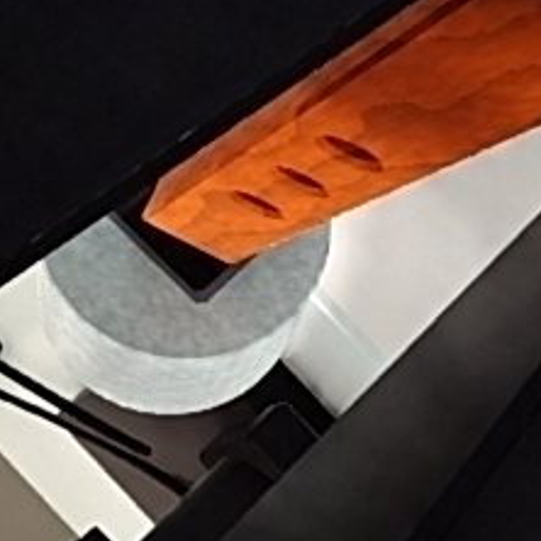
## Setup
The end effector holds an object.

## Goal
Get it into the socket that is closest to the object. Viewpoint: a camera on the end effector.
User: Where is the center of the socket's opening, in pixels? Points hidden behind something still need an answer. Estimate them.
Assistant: (184, 216)

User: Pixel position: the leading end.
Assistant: (199, 214)

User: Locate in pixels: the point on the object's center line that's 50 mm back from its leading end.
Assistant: (288, 161)

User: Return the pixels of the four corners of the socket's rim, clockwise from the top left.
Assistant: (103, 201), (171, 140), (265, 231), (198, 294)

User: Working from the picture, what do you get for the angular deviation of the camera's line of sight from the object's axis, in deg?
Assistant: 15°

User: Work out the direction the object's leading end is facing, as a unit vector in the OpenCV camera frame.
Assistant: [-0.28, 0.15, 0.95]

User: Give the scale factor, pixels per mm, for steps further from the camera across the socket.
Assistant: 6.0

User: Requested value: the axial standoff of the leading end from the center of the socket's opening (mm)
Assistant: 8 mm

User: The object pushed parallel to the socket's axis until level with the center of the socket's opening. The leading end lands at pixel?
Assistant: (195, 231)

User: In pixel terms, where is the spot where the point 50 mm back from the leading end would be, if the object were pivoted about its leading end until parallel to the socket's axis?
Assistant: (233, 86)

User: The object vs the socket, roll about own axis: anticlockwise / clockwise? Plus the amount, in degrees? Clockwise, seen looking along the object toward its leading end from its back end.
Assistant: Anticlockwise, 21°

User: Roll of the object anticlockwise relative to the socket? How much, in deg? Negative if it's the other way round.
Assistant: 21

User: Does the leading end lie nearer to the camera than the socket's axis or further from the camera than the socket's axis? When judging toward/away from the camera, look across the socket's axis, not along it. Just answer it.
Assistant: Nearer

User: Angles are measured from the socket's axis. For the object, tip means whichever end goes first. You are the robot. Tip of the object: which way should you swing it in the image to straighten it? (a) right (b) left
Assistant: a

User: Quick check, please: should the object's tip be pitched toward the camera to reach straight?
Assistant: Yes
